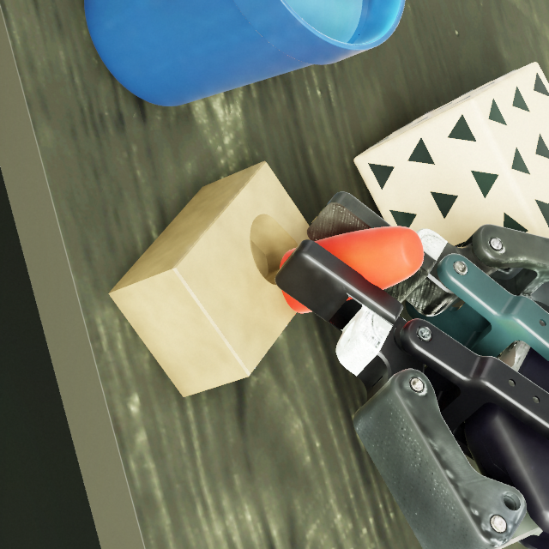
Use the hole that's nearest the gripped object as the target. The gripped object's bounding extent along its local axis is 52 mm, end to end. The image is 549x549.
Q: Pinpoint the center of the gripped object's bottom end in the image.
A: (301, 281)

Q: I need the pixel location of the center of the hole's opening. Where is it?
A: (274, 249)

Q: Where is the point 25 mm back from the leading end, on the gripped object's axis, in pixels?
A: (356, 265)

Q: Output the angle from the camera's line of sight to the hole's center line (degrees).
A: 50

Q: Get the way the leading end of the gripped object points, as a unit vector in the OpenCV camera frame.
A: [-0.68, 0.20, 0.71]

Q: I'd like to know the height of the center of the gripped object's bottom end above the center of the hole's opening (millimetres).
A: 1.1

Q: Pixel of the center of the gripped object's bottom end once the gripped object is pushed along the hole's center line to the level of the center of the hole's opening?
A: (298, 282)

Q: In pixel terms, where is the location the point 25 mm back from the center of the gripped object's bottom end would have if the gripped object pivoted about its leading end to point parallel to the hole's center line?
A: (359, 261)

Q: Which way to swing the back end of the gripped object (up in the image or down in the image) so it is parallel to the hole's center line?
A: up

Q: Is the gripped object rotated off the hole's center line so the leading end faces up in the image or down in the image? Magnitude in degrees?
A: 2° up

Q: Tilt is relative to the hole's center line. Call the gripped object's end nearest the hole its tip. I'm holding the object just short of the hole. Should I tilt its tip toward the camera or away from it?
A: Toward the camera.

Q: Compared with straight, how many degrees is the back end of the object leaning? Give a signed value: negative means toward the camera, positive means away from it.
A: -5°

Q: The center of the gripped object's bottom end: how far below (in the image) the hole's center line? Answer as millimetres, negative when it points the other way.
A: 12.6

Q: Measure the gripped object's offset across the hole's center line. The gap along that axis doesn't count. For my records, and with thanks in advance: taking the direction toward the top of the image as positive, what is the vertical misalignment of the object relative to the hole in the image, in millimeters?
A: -12.6 mm

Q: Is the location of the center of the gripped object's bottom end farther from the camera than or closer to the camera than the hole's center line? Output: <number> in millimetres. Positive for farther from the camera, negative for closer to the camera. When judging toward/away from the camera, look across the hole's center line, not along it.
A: 5.9
